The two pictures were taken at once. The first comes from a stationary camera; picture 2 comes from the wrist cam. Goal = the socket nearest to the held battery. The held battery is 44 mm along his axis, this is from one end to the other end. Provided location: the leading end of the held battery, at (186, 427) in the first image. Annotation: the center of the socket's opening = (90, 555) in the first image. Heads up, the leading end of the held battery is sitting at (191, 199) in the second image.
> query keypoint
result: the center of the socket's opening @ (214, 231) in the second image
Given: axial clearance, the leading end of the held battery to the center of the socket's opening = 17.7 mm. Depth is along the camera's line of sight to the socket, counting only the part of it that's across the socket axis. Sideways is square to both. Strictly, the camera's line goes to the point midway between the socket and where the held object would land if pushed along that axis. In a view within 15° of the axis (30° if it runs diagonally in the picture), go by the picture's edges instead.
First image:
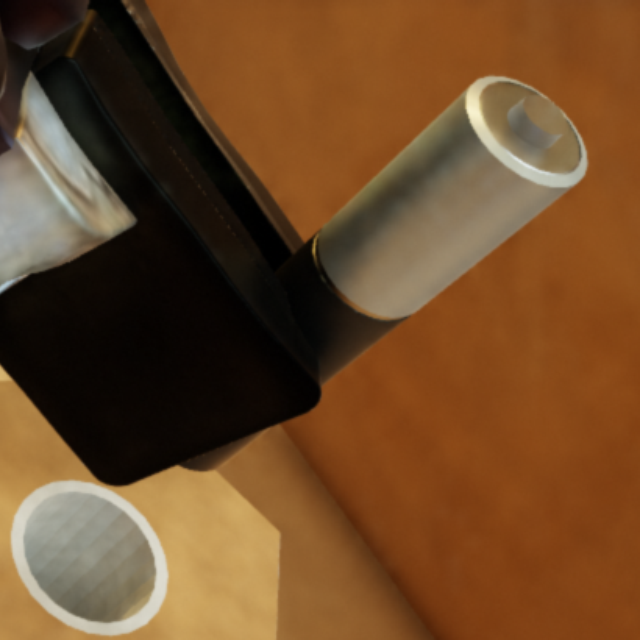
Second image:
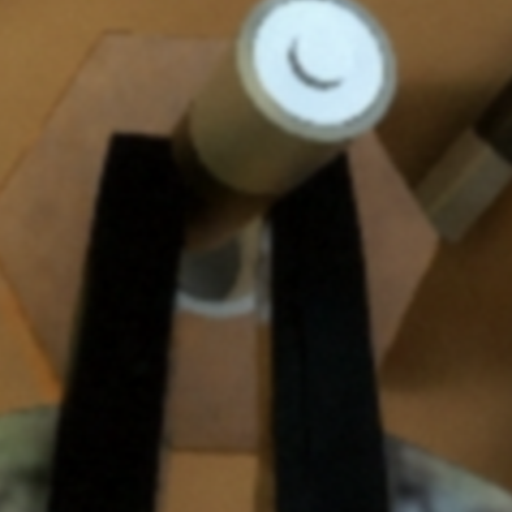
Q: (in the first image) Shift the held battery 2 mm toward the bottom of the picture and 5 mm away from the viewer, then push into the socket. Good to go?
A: No. That move goes the wrong way. Swing the held battery's tail end 3 degrees toward the top of the picture, pivoting on its leading end. Move the held battery 2 mm toward the bottom of the picture and 5 mm toward the viewer. Then push it straight in.
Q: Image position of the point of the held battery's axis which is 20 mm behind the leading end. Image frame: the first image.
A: (319, 310)
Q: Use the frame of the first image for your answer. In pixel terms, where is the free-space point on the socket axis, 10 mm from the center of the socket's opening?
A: (137, 510)
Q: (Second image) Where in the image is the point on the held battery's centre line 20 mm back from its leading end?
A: (238, 149)
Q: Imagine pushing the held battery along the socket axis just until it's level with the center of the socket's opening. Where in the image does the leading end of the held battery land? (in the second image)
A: (164, 224)
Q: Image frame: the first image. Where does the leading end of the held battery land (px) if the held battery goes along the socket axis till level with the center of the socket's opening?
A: (101, 514)
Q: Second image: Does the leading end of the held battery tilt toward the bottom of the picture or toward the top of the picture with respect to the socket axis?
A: down
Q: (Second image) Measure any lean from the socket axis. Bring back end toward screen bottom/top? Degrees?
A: Toward screen bottom, 3°
